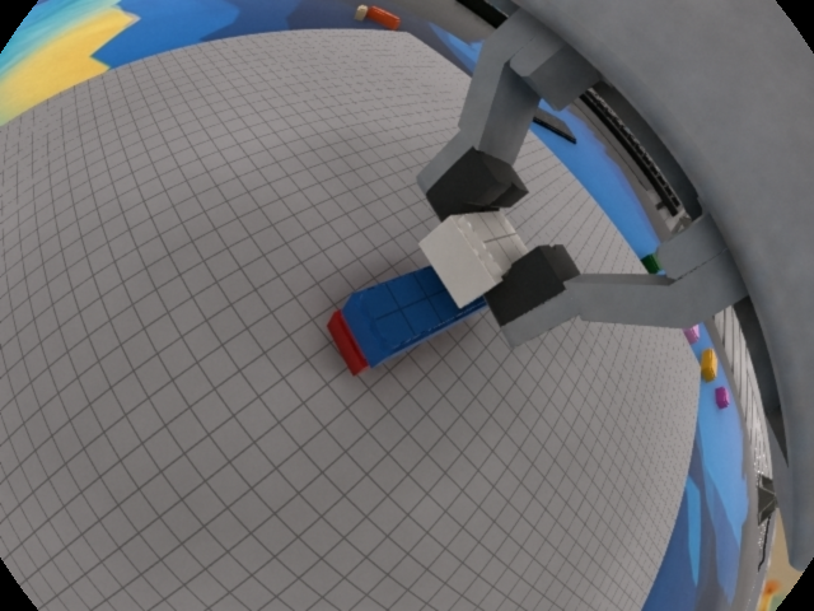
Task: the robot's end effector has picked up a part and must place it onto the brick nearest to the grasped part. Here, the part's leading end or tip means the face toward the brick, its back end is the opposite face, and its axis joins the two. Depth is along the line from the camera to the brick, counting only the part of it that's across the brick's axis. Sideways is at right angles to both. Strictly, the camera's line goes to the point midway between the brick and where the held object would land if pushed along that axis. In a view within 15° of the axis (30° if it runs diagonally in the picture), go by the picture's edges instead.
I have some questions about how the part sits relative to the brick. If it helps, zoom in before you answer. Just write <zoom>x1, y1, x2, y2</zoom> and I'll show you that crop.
<zoom>240, 120, 550, 430</zoom>
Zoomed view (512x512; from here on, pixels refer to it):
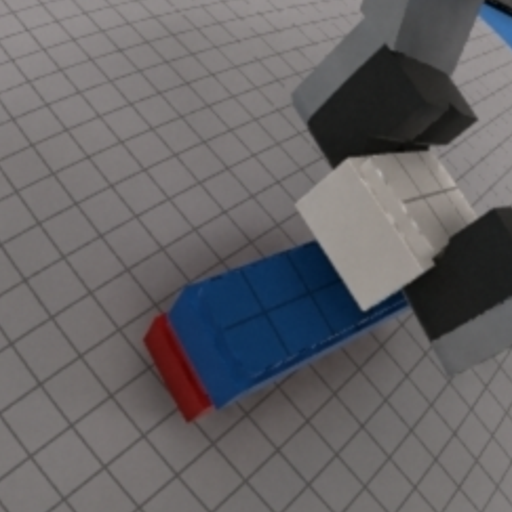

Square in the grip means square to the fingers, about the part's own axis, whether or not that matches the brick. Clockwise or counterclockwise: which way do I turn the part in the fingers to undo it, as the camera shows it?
clockwise

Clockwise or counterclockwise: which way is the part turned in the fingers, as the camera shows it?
counterclockwise

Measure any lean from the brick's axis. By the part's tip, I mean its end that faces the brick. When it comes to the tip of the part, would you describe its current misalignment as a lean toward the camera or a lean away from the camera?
Toward

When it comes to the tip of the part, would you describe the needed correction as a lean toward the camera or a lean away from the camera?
Away

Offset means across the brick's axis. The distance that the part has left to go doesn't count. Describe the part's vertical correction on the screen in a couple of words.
Move it down

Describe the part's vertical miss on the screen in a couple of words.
Too far up

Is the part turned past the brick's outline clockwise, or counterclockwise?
counterclockwise

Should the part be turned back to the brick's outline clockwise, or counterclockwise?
clockwise

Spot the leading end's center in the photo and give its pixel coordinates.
[371, 240]

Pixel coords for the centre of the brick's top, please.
[349, 275]

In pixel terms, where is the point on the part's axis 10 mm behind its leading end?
[425, 200]

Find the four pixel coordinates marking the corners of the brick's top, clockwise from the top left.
[196, 284], [417, 205], [459, 270], [248, 379]

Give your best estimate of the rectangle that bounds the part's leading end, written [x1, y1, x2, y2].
[293, 186, 432, 311]

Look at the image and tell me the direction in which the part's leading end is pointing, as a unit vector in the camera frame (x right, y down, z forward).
[-0.62, 0.46, 0.64]

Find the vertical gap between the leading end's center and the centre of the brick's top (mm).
7 mm

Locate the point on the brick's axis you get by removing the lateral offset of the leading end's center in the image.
[376, 252]
